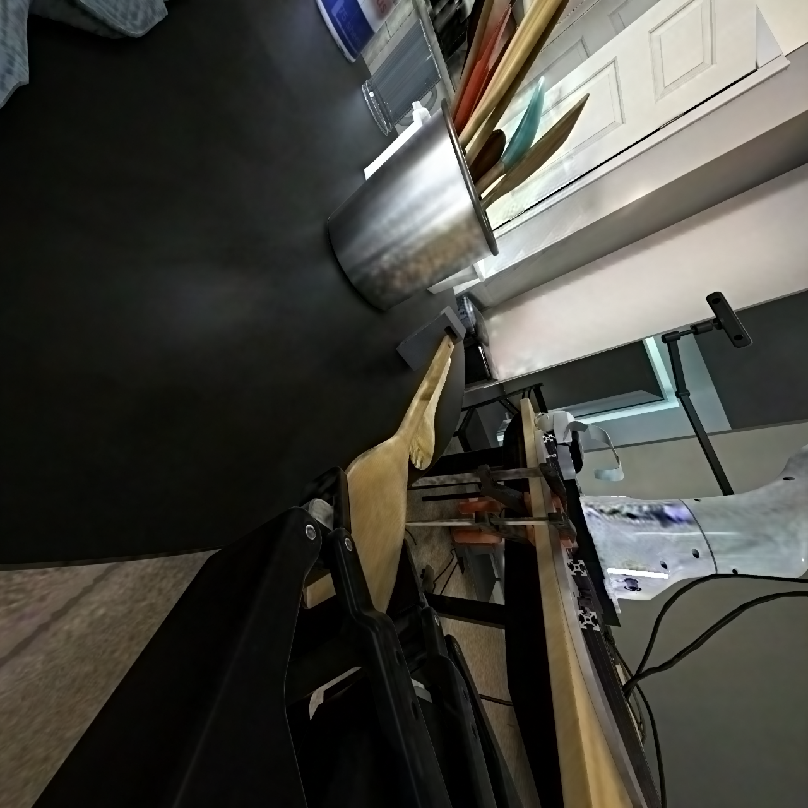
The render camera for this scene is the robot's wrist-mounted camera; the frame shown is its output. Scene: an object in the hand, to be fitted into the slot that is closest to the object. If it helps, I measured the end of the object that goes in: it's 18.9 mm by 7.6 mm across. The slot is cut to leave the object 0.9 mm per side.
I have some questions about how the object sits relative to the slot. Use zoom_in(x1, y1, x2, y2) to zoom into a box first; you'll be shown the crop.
zoom_in(420, 290, 520, 390)
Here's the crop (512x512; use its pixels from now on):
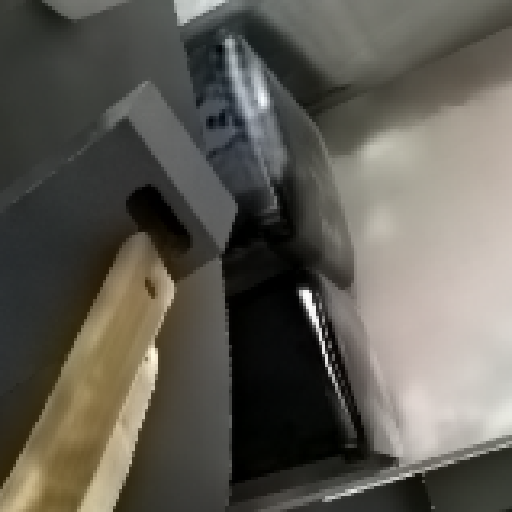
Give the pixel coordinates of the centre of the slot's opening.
[158, 223]
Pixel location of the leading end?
[150, 264]
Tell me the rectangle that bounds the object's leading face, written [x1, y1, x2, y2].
[126, 230, 174, 296]
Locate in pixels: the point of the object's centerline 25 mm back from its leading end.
[134, 302]
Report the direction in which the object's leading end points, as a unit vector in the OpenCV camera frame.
[0.30, -0.56, 0.77]
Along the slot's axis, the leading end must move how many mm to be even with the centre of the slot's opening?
1.1 mm
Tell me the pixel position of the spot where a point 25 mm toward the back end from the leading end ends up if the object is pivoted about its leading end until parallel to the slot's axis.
[135, 301]
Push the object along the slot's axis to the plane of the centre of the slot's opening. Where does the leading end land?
[151, 262]
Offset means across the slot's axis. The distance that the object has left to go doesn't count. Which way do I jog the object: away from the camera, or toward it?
toward
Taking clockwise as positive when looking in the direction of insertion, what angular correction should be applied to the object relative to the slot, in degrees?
-9°
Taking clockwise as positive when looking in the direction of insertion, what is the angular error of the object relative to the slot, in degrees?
9°
